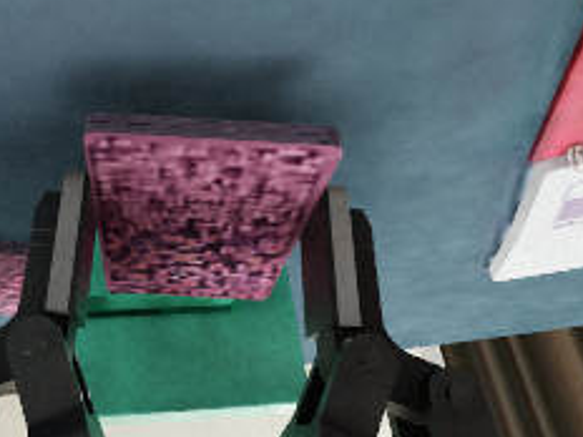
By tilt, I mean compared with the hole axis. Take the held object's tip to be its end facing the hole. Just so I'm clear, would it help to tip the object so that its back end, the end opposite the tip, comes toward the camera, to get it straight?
Yes

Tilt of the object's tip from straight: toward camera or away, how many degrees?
Toward, 4.3°

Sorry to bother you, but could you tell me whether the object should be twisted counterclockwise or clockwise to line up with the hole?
Counterclockwise

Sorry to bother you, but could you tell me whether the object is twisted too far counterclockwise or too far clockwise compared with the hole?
Clockwise

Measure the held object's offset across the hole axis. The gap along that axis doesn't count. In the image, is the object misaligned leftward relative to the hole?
No

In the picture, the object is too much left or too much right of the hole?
Too much right

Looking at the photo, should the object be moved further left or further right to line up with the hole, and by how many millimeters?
Further left, 6.8 mm

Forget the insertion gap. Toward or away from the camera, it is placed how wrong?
Too far away from the camera

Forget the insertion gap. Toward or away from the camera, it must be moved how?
Toward the camera

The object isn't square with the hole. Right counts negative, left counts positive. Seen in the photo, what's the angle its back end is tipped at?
3.8°

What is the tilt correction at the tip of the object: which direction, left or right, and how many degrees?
Left, 3.8°

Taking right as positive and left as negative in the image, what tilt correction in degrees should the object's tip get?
-3.8°
